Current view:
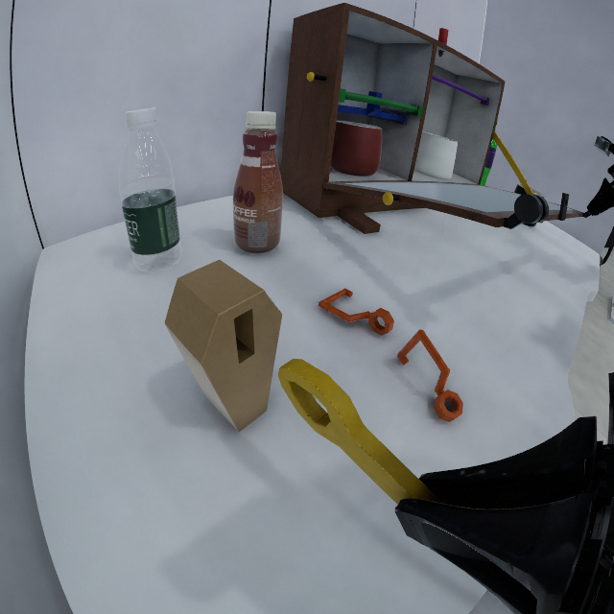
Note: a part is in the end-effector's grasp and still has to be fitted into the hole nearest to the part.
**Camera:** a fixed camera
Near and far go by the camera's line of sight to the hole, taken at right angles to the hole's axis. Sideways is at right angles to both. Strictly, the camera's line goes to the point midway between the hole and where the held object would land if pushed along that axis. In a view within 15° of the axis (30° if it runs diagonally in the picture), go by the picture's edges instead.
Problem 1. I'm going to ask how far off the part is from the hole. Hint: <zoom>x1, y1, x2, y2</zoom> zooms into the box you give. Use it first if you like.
<zoom>200, 220, 570, 590</zoom>
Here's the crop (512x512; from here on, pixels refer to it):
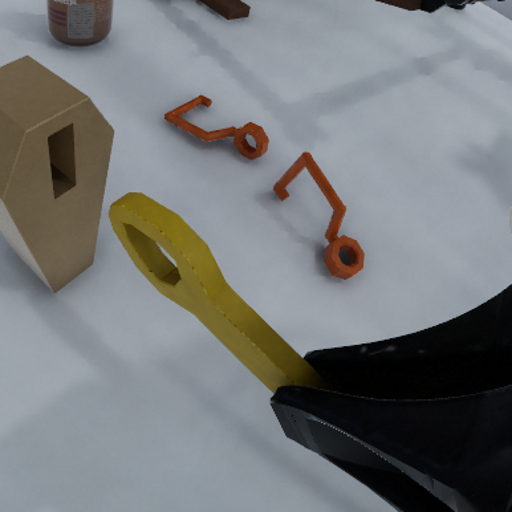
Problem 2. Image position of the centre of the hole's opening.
(63, 163)
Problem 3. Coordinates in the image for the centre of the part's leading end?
(118, 202)
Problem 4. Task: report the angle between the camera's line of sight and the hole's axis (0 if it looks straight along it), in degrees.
55°
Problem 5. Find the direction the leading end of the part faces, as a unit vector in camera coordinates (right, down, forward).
[-0.67, -0.65, 0.36]
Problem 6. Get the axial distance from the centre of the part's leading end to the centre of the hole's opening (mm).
25.0 mm
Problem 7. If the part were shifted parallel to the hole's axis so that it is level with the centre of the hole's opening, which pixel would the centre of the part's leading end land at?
(67, 160)
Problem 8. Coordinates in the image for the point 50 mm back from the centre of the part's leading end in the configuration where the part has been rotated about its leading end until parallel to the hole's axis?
(249, 301)
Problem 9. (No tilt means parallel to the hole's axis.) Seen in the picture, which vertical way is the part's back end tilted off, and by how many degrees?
Down, 9°
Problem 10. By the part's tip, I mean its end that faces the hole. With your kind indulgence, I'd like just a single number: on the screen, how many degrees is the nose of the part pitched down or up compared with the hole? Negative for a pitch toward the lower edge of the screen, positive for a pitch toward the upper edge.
+9°
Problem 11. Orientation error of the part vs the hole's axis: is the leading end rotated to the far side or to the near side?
Near side
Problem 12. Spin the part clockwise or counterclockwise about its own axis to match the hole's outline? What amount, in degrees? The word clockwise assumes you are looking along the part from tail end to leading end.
Counterclockwise, 1°
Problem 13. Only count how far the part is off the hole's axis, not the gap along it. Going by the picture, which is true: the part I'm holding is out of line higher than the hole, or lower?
higher
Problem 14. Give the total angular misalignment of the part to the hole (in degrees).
13°
